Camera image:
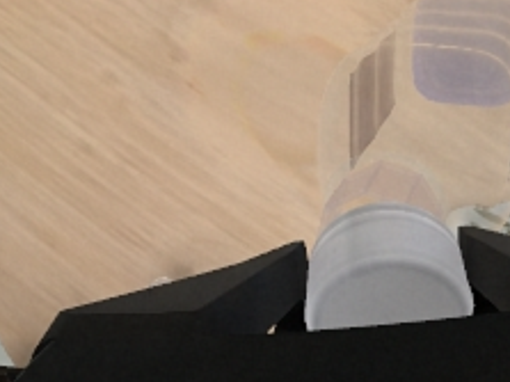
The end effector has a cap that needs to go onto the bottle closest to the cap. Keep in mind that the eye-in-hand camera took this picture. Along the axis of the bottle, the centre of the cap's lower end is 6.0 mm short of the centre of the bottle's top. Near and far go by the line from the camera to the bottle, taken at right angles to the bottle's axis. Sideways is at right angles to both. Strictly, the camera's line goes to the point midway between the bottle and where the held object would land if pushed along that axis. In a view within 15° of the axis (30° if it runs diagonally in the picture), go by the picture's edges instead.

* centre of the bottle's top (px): x=372, y=244
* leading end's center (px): x=385, y=260
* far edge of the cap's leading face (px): x=359, y=313
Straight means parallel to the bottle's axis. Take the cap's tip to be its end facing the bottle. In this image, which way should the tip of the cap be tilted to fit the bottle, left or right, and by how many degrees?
Right, 16 degrees
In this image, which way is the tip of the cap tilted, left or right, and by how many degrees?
Left, 16 degrees
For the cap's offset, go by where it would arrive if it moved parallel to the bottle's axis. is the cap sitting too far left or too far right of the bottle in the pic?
too far right
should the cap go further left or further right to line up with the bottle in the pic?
further left
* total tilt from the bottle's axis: 16°
